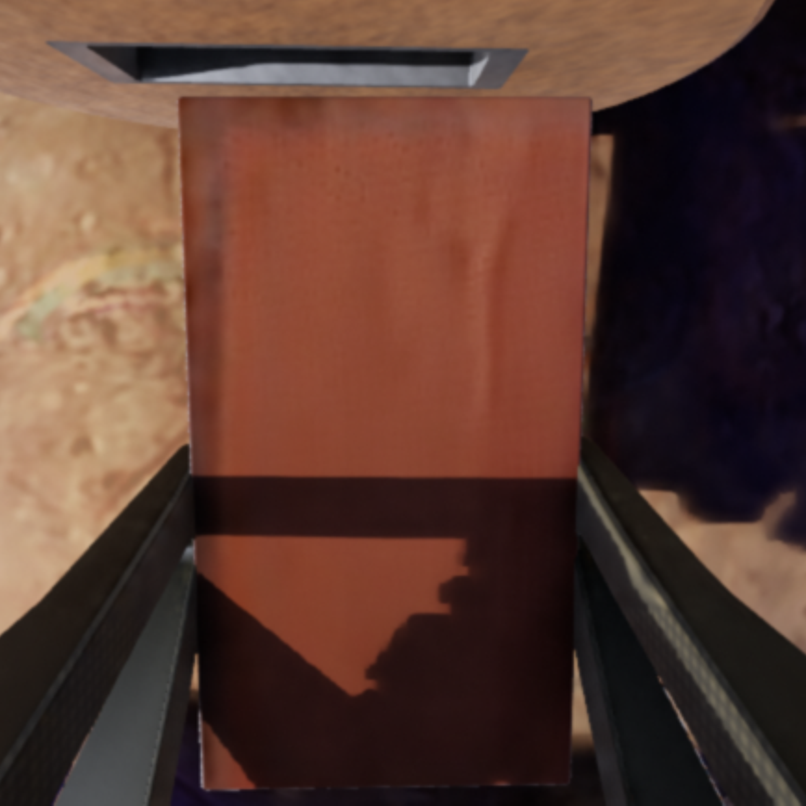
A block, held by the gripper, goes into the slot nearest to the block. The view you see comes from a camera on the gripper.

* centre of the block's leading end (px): [384, 107]
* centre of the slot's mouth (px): [297, 67]
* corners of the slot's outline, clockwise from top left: [84, 45], [492, 51], [473, 86], [137, 81]
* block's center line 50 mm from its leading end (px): [385, 404]
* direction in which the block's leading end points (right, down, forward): [0.00, -1.00, -0.10]
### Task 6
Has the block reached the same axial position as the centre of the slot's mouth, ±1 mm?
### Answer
no
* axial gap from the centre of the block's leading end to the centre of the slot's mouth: 7.3 mm
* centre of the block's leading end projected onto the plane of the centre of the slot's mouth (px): [385, 61]
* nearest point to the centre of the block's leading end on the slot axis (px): [297, 111]
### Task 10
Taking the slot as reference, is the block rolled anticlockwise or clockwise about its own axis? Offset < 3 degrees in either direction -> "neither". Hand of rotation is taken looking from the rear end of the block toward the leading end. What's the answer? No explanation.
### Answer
neither
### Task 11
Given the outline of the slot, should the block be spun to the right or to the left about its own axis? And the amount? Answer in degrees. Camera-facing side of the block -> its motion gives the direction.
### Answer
left, 1 degree
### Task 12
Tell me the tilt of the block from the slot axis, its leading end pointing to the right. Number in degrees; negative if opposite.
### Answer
-1
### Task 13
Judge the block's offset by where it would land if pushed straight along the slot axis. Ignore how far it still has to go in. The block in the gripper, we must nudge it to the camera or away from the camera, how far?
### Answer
Away from the camera, 5.1 mm.
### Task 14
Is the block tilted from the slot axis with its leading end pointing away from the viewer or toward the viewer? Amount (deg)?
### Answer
toward, 3 degrees
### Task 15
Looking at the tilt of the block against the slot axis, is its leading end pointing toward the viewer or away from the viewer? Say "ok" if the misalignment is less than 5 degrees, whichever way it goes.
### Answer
ok
